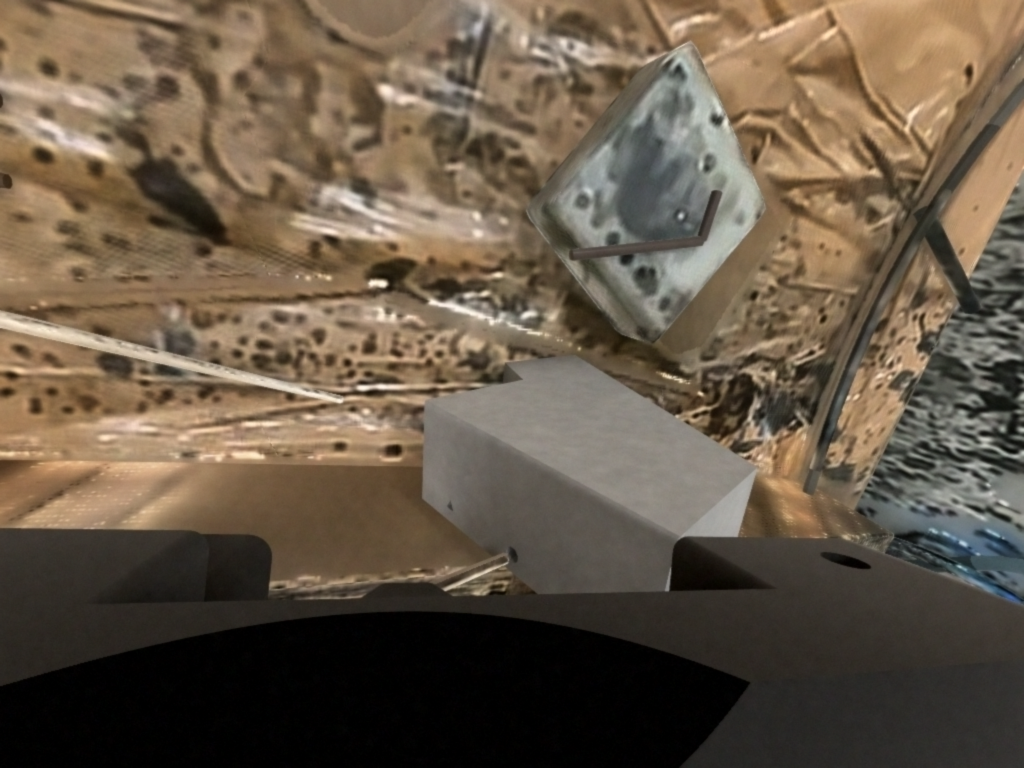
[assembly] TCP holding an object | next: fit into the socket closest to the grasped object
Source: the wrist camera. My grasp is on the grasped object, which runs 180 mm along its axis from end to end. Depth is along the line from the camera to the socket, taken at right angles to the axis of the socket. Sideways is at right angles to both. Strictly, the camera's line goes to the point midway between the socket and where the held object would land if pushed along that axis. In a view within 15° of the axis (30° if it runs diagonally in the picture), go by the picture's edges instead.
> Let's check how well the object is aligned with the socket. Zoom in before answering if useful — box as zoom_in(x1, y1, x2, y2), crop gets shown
zoom_in(460, 510, 560, 610)
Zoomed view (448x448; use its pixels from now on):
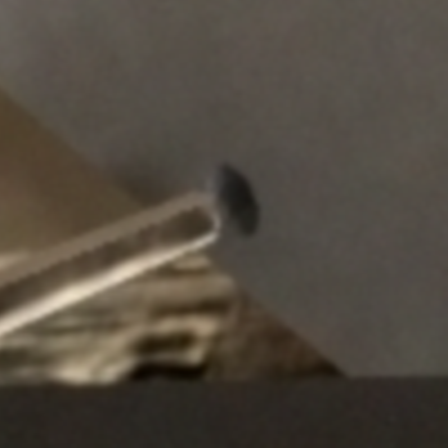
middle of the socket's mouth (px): (232,201)
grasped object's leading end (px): (211,212)
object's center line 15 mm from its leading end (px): (12,296)
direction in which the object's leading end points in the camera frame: [0.84, -0.14, 0.53]
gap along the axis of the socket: 0.16 cm
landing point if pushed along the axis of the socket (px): (228,202)
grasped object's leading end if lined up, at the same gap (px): (216,211)
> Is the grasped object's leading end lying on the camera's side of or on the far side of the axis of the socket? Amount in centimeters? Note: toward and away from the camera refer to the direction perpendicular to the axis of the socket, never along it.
far side, 0.05 cm
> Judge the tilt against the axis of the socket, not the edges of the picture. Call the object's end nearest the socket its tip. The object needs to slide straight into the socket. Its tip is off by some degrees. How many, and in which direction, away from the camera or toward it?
9 degrees, toward the camera.
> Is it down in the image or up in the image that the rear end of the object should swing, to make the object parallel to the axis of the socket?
down
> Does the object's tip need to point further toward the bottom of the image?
No
